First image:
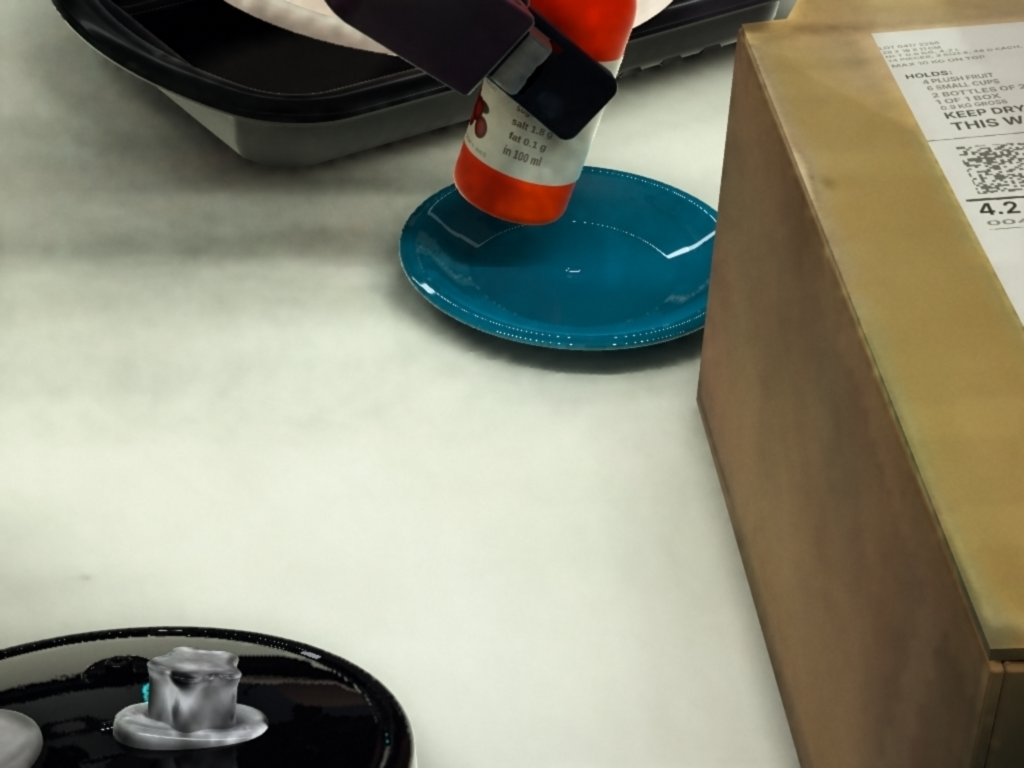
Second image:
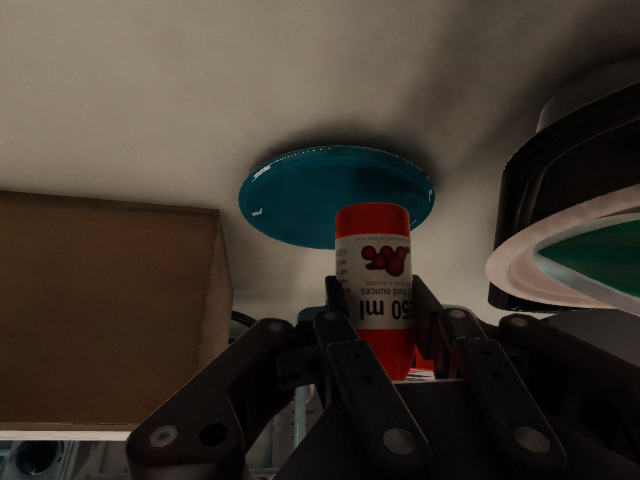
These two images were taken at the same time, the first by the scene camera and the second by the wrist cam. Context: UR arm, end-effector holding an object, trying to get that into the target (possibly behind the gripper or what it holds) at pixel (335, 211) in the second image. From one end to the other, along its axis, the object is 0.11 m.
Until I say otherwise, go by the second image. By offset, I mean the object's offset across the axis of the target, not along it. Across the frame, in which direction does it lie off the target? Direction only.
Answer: right
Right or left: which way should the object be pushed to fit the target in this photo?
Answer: It should be pushed to the left.
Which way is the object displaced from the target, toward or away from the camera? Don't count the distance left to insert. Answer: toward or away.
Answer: toward
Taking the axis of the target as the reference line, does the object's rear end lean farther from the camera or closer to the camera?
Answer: Farther
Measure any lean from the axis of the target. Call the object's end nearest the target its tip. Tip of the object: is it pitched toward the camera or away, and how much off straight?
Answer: Toward, 15°
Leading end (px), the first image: (506, 200)
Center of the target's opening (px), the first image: (574, 248)
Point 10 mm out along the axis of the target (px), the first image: (576, 217)
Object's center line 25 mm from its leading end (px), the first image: (534, 122)
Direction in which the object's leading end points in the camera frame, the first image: [-0.30, 0.83, 0.47]
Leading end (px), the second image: (371, 209)
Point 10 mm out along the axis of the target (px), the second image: (335, 229)
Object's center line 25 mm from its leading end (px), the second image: (373, 263)
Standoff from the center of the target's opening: 8.0 mm
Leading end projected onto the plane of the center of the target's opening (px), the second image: (370, 195)
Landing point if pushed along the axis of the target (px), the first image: (505, 224)
